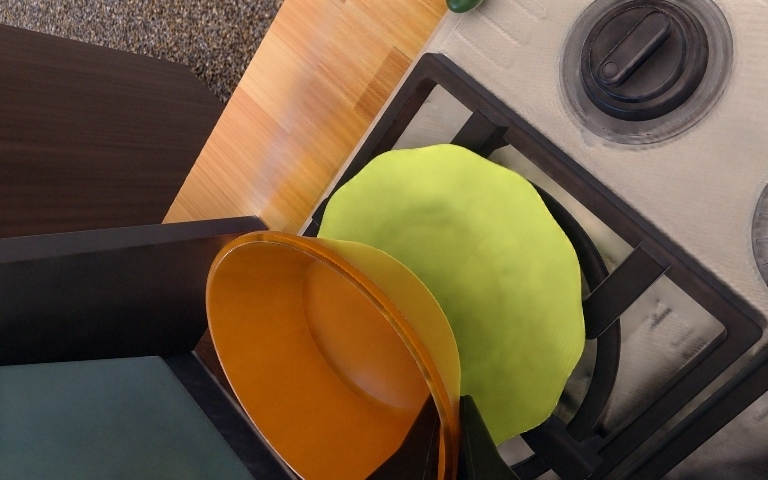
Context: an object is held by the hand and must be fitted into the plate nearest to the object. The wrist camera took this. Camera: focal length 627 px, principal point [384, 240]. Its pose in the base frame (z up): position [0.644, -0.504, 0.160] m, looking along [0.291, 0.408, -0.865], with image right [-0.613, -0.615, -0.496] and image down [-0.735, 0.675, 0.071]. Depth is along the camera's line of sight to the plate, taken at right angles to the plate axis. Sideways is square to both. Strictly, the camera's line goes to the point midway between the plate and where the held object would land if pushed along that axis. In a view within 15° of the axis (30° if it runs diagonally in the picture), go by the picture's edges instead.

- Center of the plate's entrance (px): [422, 306]
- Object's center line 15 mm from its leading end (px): [343, 360]
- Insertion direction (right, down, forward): [0.50, -0.07, 0.87]
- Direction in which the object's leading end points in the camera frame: [0.60, -0.41, 0.68]
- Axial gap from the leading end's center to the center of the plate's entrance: 35.8 mm
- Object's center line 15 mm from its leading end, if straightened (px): [349, 342]
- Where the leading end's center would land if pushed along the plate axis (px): [435, 308]

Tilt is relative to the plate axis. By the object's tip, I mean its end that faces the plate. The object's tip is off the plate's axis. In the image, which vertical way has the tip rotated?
Up

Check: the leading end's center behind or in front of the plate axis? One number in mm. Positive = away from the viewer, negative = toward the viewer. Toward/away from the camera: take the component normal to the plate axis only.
-4.0

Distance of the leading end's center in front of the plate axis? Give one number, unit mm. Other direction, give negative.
4.0

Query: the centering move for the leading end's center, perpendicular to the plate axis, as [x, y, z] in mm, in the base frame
[3.5, 2.9, 0.0]

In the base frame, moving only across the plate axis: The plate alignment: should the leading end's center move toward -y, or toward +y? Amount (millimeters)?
2.9 mm +y

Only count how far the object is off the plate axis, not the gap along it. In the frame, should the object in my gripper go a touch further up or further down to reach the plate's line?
up

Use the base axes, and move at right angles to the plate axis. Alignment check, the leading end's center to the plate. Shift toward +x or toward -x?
+x

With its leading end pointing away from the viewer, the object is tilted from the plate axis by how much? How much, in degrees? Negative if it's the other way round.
-17.9

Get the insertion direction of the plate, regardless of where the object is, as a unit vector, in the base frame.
[0.00, 0.00, -1.00]
